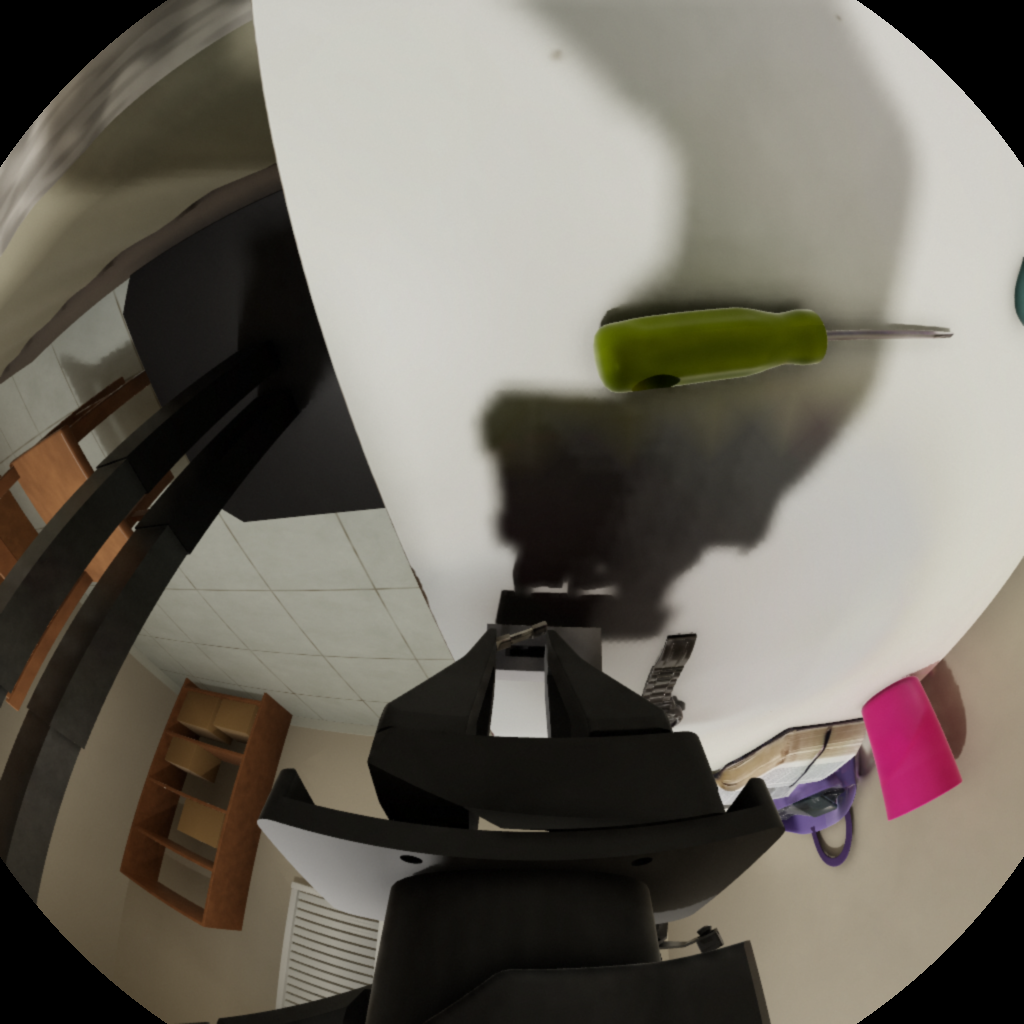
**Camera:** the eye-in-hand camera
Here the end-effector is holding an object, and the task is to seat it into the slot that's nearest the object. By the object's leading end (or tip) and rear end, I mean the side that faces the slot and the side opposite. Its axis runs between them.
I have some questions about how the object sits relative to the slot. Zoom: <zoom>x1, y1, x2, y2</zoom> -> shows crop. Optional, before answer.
<zoom>410, 580, 590, 760</zoom>
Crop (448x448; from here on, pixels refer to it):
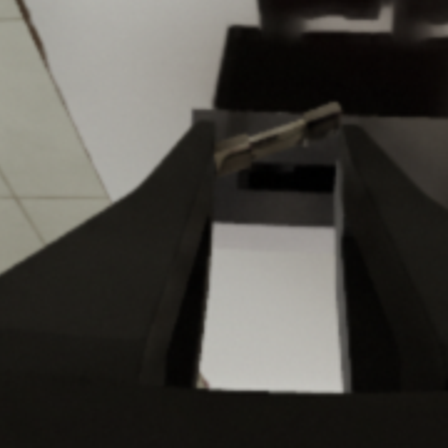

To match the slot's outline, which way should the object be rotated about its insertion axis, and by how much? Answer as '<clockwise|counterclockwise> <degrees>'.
clockwise 23

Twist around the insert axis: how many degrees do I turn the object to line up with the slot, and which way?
23°, clockwise

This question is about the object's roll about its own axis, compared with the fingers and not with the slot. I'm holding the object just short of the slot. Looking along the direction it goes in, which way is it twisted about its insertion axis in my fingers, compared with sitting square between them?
Counterclockwise

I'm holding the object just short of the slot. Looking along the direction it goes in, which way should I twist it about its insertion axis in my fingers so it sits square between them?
Clockwise

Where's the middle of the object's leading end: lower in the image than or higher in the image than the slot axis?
Higher

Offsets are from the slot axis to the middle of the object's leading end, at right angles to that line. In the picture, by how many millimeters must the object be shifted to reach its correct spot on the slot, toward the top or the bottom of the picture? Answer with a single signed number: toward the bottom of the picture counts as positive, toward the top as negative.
+3.5 mm

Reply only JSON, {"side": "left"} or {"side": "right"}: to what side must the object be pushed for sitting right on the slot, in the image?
{"side": "right"}

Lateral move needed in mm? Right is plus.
6.8 mm

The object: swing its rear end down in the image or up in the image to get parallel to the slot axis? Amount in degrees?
Down, 6°

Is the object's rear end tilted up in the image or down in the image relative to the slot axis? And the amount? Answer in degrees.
Up, 6°
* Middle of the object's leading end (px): (274, 152)
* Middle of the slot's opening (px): (315, 178)
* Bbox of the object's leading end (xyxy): [210, 124, 336, 180]
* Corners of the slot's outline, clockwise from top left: (249, 163), (381, 168), (381, 192), (248, 188)

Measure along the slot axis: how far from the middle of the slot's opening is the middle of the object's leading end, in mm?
Unclear when looking along the axis: about 0 to 13 mm. A side view would help.
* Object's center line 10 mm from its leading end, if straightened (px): (277, 136)
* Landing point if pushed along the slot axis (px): (273, 157)
